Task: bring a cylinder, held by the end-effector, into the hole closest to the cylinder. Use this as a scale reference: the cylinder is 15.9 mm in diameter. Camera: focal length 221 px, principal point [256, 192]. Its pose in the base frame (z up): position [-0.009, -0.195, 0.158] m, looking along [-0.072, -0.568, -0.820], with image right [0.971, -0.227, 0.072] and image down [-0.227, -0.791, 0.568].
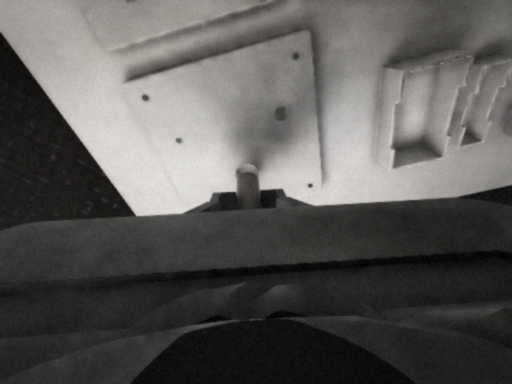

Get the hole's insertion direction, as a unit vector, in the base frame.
[0.00, 0.00, -1.00]
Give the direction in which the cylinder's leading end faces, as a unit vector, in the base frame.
[0.02, 0.04, -1.00]
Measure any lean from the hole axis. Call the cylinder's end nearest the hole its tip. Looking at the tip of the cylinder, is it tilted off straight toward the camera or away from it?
Toward
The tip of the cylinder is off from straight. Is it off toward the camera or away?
toward
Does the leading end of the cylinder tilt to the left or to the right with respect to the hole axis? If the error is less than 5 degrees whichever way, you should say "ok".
ok
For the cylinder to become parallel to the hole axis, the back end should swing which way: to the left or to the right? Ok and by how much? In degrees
1 degree right
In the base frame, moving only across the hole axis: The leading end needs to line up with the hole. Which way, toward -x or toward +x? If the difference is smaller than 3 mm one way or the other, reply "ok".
ok
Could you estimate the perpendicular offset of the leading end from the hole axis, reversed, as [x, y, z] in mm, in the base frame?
[0.3, 1.5, 0.0]
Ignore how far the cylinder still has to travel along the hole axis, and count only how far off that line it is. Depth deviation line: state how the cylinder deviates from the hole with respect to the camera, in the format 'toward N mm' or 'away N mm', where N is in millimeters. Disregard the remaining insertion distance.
away 2 mm
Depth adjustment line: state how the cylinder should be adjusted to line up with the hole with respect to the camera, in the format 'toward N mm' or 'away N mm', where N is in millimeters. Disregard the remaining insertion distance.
toward 2 mm
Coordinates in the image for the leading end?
[247, 180]
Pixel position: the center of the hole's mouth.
[247, 174]
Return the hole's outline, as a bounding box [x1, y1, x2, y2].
[235, 164, 258, 184]
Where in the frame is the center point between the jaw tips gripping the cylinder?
[248, 200]
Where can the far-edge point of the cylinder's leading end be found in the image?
[248, 189]
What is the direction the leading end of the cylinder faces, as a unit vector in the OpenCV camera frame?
[-0.06, -0.60, 0.80]
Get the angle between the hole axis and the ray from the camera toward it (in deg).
30
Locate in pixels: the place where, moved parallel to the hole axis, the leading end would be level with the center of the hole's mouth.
[247, 176]
